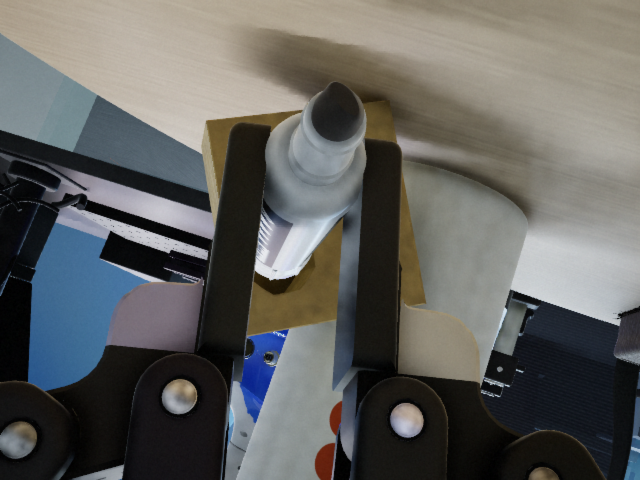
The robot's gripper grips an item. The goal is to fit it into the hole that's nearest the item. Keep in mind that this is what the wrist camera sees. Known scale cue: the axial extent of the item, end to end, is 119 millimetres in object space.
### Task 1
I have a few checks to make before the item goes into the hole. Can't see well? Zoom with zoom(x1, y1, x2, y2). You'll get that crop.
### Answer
zoom(170, 150, 370, 350)
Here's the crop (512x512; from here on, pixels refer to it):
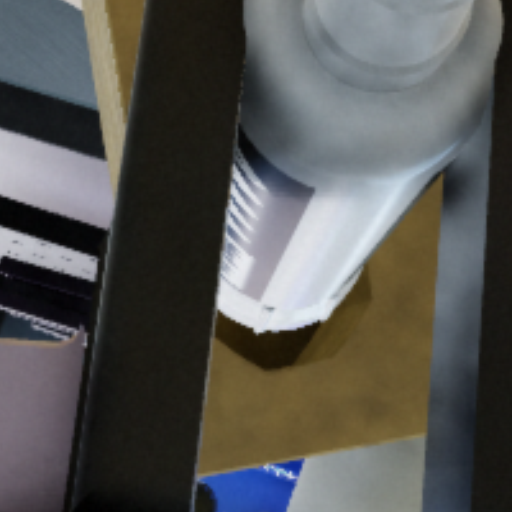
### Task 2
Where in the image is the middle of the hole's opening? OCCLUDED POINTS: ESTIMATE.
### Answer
(283, 280)
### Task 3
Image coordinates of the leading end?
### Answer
(275, 245)
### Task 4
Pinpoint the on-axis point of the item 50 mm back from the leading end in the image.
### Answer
(316, 158)
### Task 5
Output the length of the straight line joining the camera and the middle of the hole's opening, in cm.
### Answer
23.2 cm
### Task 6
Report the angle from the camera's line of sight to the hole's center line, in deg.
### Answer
10 degrees
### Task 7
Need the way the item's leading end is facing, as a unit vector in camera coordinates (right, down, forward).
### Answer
[-0.13, 0.15, 0.98]
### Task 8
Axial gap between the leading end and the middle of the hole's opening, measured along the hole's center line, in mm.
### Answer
Can't tell exactly from nearly end-on: probably 15 to 39 mm. A look from the side would settle it.
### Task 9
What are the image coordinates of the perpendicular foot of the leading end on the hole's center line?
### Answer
(333, 255)
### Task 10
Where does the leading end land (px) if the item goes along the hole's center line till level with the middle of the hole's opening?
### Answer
(233, 272)
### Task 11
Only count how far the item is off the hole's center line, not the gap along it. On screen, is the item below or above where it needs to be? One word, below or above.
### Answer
above
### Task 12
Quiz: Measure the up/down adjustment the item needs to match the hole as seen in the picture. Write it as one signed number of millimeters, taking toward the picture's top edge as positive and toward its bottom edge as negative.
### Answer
-1.0 mm
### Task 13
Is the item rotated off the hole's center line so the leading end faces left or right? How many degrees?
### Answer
Right, 5 degrees
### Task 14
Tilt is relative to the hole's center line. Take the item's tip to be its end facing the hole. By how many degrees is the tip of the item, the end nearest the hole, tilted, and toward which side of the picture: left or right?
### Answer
5° to the right
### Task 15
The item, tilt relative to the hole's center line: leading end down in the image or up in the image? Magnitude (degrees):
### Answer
Down, 3 degrees
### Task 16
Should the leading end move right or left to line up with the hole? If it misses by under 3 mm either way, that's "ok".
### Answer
Right
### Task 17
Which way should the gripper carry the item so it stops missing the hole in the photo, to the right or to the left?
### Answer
It should carry it to the right.
